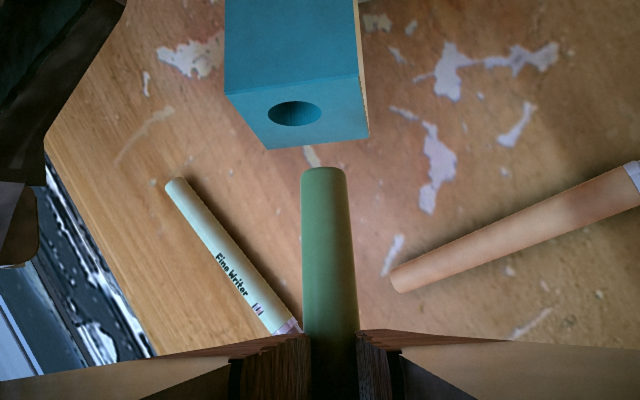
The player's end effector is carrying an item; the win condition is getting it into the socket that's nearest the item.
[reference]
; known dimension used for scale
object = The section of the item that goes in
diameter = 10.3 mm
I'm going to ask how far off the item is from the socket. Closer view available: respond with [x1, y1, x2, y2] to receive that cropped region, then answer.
[190, 60, 500, 370]
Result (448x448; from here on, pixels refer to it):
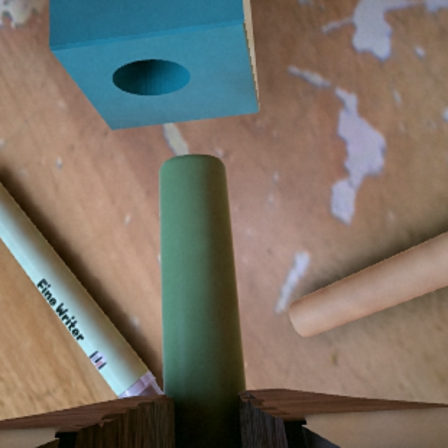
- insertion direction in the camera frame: [-0.05, -0.96, 0.28]
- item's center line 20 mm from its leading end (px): [200, 307]
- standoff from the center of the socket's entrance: 14.4 mm
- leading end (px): [192, 163]
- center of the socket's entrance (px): [151, 78]
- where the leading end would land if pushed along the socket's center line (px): [186, 70]
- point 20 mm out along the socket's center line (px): [156, 208]
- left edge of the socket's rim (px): [112, 80]
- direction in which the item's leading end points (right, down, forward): [-0.05, -0.95, 0.30]
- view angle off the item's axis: 69°
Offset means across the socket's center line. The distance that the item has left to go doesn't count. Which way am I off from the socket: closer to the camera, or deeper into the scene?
Closer to the camera.
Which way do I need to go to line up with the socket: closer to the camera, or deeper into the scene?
Deeper into the scene.
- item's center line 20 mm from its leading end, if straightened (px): [200, 307]
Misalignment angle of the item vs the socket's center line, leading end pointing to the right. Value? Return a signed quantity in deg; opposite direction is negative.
0
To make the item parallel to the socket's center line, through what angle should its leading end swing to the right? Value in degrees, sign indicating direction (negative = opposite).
0
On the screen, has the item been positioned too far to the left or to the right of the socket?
It has been positioned too far to the right.
